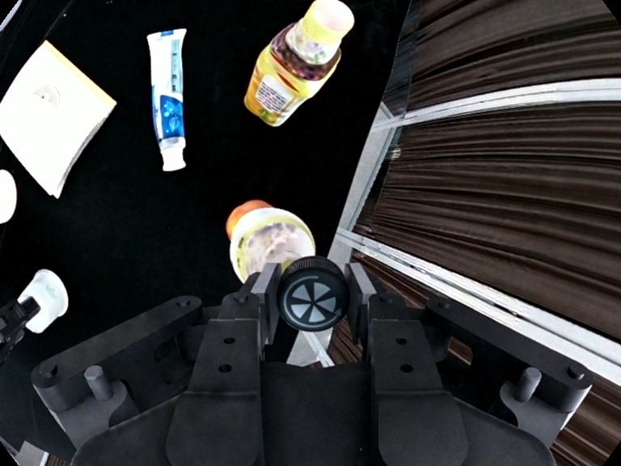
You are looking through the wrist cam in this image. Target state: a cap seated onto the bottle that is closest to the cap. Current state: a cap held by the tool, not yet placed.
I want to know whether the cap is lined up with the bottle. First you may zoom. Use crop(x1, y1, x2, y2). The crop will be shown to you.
crop(240, 190, 390, 340)
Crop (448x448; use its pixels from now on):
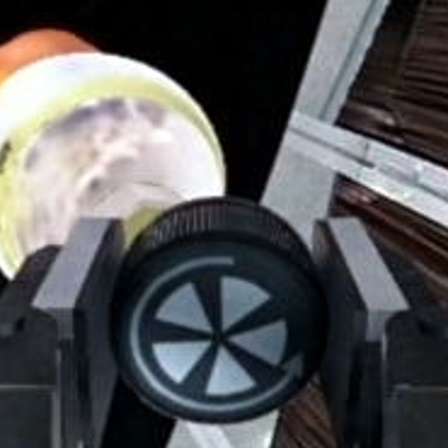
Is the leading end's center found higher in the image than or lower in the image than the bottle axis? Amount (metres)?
Higher, 0.005 m
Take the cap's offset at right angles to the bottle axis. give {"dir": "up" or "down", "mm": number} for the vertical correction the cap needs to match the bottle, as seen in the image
{"dir": "down", "mm": 5}
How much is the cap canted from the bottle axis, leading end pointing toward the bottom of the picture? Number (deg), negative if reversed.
-1
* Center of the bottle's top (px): x=154, y=261
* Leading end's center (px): x=217, y=290
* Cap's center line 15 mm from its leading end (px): x=219, y=334
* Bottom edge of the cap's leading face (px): x=217, y=376
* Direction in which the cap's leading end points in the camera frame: [0.00, -0.21, 0.98]
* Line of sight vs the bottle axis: 25°
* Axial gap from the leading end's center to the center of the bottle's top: 0.029 m
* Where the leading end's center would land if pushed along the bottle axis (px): x=167, y=234
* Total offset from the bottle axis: 0.006 m
